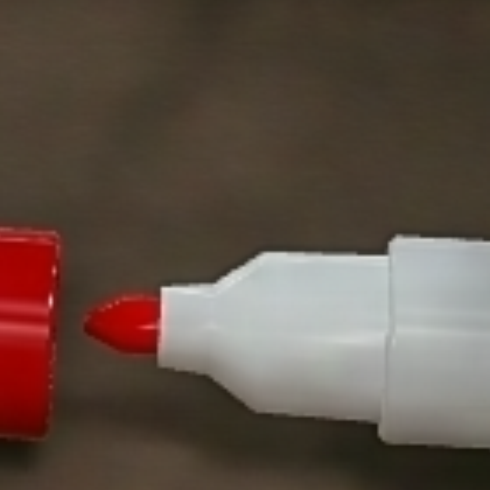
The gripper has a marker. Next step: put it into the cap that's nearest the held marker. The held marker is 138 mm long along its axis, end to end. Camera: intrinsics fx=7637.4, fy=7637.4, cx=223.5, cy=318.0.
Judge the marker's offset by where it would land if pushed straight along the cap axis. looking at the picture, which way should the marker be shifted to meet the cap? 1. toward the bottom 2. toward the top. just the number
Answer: 1

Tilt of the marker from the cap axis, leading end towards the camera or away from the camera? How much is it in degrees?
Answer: away, 1°
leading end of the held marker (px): (85, 322)
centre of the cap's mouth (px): (54, 336)
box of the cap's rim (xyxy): [48, 251, 59, 421]
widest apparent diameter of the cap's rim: 171 px
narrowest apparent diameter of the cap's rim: 1 px
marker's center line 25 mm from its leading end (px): (396, 339)
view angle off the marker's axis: 89°
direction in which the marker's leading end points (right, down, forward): [-1.00, -0.05, -0.01]
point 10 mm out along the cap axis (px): (178, 344)
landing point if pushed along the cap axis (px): (55, 320)
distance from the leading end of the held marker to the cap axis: 1.6 mm
